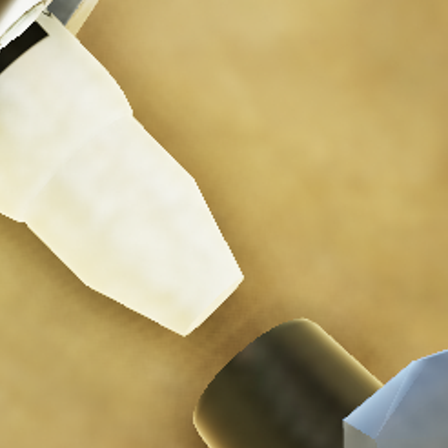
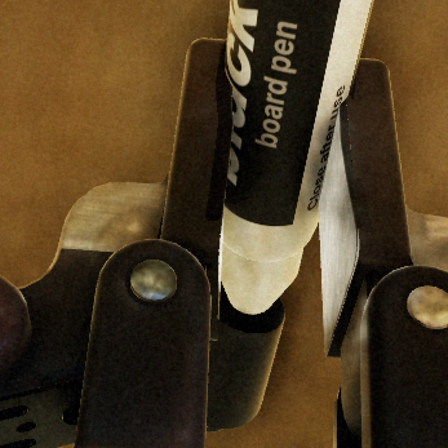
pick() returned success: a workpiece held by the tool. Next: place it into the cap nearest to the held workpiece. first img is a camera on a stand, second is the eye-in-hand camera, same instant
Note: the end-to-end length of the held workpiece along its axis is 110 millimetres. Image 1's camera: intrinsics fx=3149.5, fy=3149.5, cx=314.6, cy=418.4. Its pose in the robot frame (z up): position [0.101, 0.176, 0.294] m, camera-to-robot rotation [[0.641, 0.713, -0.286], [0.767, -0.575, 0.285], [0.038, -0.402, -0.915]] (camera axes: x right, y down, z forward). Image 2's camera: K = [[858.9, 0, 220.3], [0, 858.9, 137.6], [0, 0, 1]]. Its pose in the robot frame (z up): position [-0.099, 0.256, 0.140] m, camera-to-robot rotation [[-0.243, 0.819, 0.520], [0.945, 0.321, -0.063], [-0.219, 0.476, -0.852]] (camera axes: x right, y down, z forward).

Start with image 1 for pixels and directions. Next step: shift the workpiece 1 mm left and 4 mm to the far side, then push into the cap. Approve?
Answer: No. Tilt the workpiece's tail end 2 degrees right and 15 degrees to the far side, pivoting on its leading end. Then make that move, and slide it straight in.
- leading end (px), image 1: (213, 306)
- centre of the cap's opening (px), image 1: (255, 375)
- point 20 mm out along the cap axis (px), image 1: (125, 231)
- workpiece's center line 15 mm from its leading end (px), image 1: (103, 194)
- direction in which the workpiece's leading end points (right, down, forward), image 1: [0.70, 0.71, -0.04]
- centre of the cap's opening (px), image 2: (245, 305)
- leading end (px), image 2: (250, 295)
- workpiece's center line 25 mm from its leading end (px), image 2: (267, 199)
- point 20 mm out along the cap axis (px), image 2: (275, 221)
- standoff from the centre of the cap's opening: 6 mm
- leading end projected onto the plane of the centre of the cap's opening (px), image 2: (241, 321)
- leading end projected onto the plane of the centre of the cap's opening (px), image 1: (256, 354)
